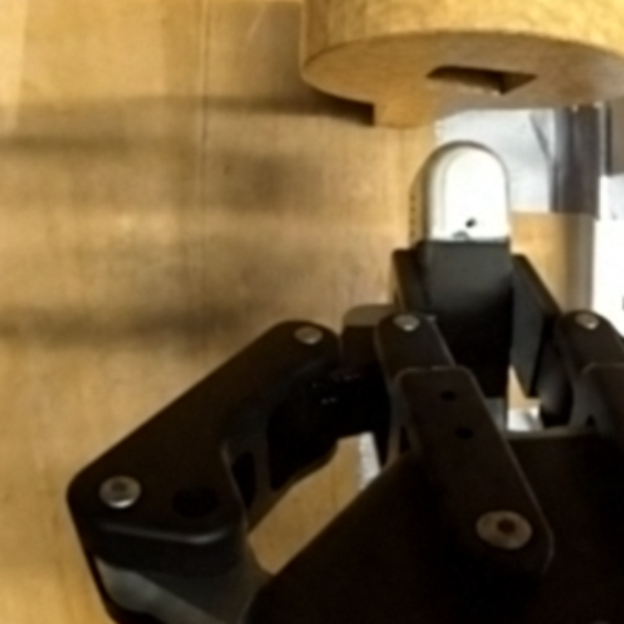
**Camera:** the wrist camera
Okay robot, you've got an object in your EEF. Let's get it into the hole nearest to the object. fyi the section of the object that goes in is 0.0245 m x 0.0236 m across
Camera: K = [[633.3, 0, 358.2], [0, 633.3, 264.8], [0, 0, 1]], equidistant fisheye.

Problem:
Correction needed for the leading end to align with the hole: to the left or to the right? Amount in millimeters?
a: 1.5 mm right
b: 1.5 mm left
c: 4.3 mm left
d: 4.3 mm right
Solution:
d
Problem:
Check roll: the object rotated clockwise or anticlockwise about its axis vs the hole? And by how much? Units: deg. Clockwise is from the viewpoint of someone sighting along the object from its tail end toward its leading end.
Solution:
Anticlockwise, 7 deg
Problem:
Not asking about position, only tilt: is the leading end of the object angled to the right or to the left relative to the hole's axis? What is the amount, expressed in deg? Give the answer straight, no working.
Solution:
Left, 1 deg
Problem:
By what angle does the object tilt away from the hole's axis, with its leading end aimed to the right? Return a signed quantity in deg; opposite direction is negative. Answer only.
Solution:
-1
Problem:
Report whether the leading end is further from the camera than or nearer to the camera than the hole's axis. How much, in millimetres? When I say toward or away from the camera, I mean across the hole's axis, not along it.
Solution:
Further, 0.1 mm
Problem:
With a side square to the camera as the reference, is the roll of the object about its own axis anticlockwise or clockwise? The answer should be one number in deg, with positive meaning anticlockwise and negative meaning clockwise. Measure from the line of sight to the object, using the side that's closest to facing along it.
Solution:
-12
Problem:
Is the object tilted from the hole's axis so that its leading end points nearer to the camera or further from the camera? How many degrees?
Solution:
Further, 9 deg
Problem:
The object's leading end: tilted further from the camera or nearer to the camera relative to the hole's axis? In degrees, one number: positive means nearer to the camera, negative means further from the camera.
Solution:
-9
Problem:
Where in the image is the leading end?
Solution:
(457, 148)
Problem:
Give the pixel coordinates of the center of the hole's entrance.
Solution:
(474, 81)
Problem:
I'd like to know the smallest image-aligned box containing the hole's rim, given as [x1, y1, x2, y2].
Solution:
[410, 64, 545, 95]
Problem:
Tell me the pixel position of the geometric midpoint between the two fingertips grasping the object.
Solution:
(454, 285)
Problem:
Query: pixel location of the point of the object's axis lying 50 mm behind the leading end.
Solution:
(457, 340)
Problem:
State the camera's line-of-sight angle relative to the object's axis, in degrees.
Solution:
75 deg
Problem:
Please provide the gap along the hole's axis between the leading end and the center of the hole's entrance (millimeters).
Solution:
18.3 mm
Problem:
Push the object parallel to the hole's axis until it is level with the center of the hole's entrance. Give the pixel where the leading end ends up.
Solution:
(457, 81)
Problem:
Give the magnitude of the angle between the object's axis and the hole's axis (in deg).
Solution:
9 deg
